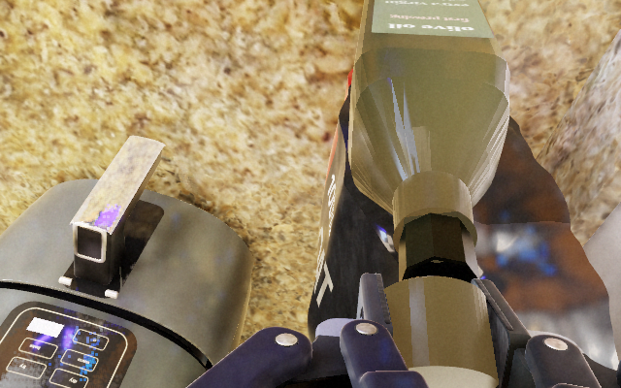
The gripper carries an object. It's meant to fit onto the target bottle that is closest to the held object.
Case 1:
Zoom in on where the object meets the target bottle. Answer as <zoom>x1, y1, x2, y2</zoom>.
<zoom>310, 88, 610, 388</zoom>
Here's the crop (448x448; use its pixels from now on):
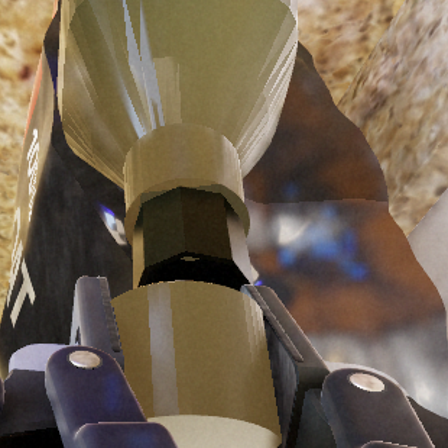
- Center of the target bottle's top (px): (193, 294)
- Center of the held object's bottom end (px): (179, 319)
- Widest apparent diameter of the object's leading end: 162 px
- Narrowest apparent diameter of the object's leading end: 74 px
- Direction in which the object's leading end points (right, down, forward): [0.08, -0.78, 0.63]
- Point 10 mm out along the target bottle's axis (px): (196, 329)
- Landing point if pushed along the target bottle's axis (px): (175, 263)

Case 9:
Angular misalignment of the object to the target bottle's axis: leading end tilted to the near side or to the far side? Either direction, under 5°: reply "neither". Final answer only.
Near side

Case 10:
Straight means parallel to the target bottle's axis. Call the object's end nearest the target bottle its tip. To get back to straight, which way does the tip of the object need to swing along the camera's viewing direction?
Away from the camera

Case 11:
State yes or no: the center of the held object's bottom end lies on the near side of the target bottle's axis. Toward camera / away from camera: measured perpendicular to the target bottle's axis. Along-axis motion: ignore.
Yes
